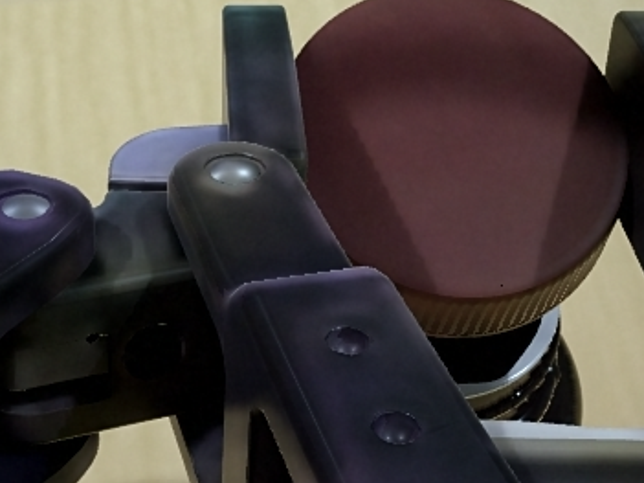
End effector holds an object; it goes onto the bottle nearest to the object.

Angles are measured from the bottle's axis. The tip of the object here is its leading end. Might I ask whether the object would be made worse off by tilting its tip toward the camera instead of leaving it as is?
No
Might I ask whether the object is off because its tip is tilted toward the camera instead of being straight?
No
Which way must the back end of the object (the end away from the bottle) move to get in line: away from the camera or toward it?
Away from the camera
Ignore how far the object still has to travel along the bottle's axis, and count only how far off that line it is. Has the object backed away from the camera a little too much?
No
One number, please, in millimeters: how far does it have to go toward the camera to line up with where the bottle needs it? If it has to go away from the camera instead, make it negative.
-3 mm
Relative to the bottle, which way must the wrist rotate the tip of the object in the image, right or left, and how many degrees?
Right, 6 degrees
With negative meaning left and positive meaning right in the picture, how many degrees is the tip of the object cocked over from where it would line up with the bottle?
-6°
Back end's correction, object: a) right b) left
b
